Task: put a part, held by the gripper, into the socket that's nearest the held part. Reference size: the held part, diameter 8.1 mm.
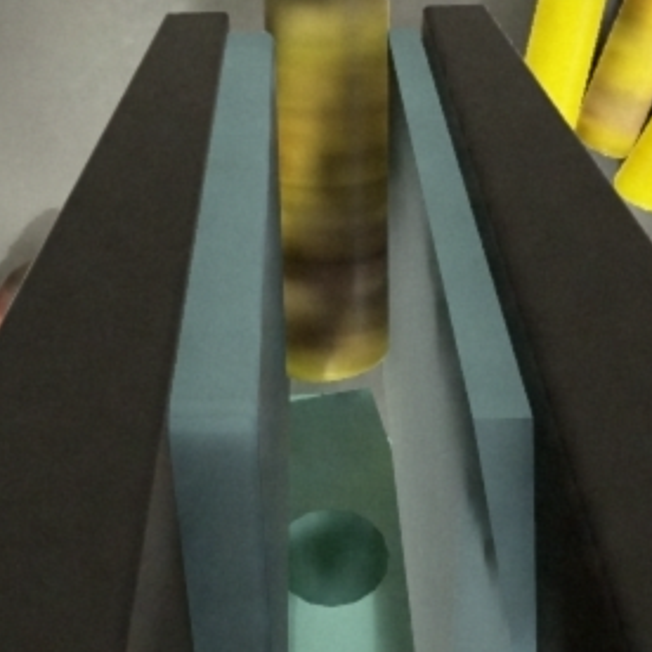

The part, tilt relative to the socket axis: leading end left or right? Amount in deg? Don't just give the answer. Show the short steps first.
Leading end at (333, 370)
20 mm back along its center line: (329, 93)
If it were straight, that would be at (333, 136)
The difference has a component of 3.5 px left
At about 15.78 px/mm, that's 3.5 / 15.78 = 0.2 mm
Its back end leans asin(0.2 / 20) = 1° that way, so its leading end points right
=> Right, 1 degree
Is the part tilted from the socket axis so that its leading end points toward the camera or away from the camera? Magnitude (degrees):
Toward, 21 degrees
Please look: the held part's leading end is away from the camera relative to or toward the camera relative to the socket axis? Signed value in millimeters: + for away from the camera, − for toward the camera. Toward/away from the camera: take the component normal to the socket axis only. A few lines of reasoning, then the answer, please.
Leading end at (333, 370), socket at (331, 555)
Gap along the axis ≈ 22.6 mm
Pushed straight in, it lands at (333, 557)
Its miss has a component of 2.1 px toward the camera
Scale that way ≈ 10.2 px/mm
Offset = 2.1 / 10.2 = 0.2 mm
=> -0.2
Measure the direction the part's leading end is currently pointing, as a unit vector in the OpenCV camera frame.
[0.02, 0.96, 0.27]
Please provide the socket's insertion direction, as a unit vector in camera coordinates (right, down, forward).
[0.01, 0.79, 0.61]
